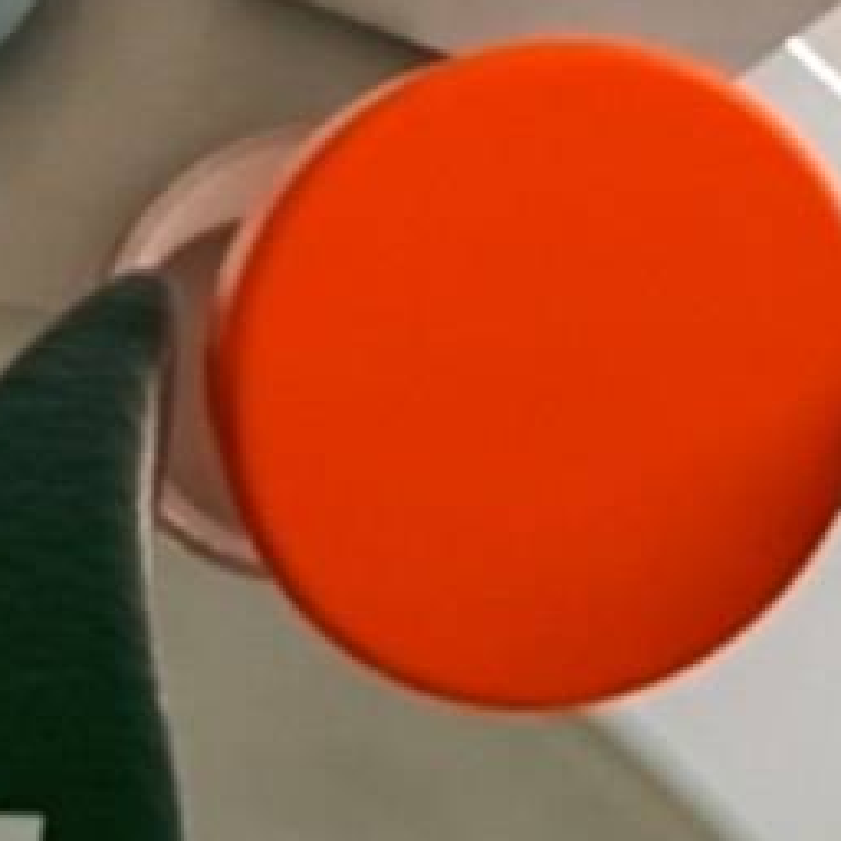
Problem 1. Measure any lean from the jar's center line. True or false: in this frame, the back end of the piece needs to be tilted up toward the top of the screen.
True

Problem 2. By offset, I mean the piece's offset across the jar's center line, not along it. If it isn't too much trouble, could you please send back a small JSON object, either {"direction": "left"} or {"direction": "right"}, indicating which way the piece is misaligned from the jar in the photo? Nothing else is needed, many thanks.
{"direction": "right"}

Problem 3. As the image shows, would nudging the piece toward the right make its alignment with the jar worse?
Yes

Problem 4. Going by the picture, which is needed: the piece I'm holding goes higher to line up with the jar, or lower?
higher

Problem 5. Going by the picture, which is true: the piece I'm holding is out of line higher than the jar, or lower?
lower
